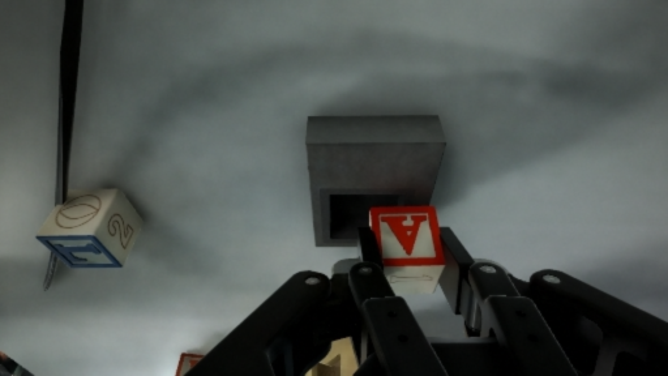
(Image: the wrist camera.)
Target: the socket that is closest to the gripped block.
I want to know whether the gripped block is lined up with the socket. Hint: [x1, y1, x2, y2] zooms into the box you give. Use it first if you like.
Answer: [300, 110, 550, 360]
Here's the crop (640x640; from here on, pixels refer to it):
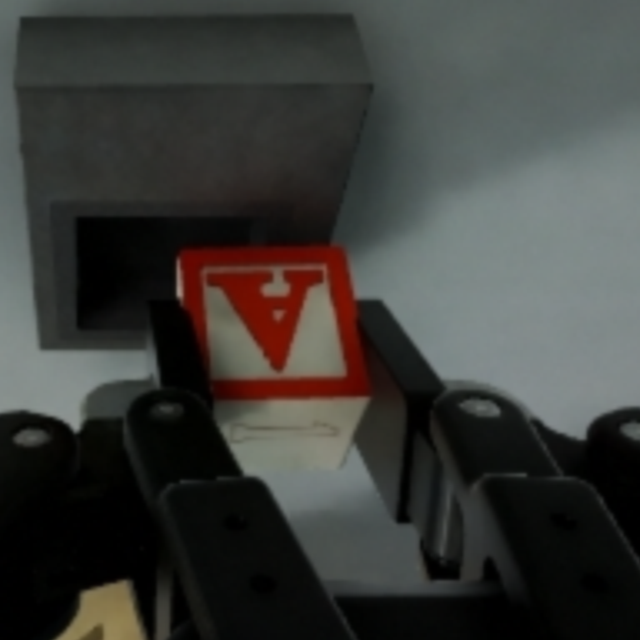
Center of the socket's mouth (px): (166, 277)
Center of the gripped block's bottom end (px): (253, 290)
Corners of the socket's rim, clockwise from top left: (72, 216), (271, 215), (248, 330), (77, 331)
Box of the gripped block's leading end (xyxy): [174, 243, 344, 331]
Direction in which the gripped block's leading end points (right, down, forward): [0.00, -0.79, 0.62]
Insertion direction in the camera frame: [0.01, -0.74, 0.68]
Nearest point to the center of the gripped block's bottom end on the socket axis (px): (167, 284)
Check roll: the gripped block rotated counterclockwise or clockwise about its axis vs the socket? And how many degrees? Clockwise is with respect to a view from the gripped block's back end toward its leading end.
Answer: Counterclockwise, 1.9 deg
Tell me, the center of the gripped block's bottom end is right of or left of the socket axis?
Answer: Right
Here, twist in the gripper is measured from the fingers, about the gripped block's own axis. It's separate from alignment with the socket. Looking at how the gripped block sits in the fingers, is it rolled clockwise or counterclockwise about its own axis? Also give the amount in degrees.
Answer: Counterclockwise, 2.2 deg
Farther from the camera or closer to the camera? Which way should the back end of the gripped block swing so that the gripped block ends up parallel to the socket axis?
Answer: Closer
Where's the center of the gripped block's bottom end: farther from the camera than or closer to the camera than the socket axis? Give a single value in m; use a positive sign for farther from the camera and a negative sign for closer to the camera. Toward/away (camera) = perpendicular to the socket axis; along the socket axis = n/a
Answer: 0.004
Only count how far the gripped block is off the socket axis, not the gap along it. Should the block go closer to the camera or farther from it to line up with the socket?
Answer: Closer
